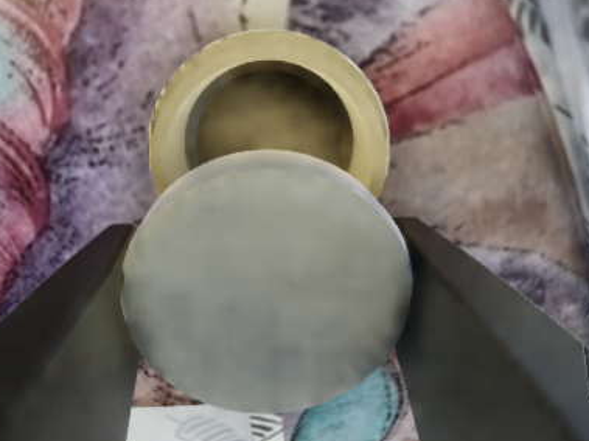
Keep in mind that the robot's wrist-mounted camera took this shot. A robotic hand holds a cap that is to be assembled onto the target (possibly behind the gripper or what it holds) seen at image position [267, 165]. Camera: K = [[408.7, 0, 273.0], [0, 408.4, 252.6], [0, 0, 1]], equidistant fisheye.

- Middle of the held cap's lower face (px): (266,283)
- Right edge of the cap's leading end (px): (395,282)
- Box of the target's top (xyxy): [150, 44, 387, 271]
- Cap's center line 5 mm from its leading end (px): (267,302)
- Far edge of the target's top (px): (265,272)
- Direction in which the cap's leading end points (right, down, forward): [-0.06, -0.44, 0.90]

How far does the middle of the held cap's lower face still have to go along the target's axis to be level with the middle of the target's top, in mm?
Hard to tell when looking along the axis: roughly 0 to 7 mm. A look from the side would settle it.
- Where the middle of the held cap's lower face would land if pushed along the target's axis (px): (266,269)
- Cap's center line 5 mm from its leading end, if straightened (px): (266,302)

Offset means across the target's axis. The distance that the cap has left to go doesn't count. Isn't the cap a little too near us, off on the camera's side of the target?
No

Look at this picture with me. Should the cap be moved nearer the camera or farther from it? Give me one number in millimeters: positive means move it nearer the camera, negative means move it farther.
+16.4 mm

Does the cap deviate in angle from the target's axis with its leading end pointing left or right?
Left
